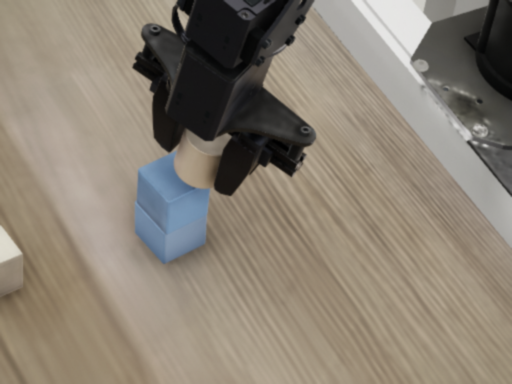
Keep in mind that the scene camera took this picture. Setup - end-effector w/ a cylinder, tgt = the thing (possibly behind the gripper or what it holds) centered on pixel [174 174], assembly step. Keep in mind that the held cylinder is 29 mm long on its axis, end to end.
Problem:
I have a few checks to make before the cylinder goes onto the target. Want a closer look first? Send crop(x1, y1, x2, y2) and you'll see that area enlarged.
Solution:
crop(110, 30, 310, 230)
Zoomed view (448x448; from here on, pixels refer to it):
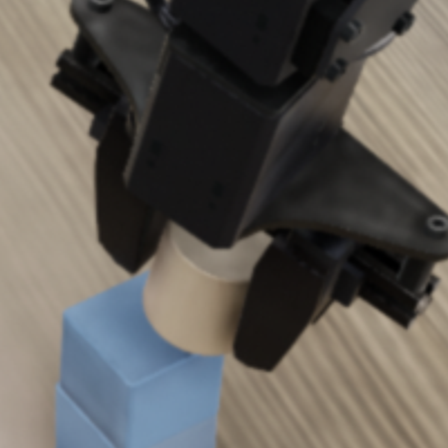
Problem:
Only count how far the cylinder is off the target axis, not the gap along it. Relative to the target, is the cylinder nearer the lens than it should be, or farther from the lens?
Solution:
Nearer
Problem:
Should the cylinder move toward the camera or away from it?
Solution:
away
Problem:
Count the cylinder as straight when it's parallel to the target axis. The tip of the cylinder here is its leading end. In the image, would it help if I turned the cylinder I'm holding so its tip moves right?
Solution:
Yes
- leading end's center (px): (201, 308)
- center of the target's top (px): (144, 322)
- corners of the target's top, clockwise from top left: (60, 308), (158, 263), (229, 337), (131, 384)
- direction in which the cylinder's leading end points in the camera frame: [-0.25, 0.59, 0.77]
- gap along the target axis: 11.7 mm
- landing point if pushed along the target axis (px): (198, 342)
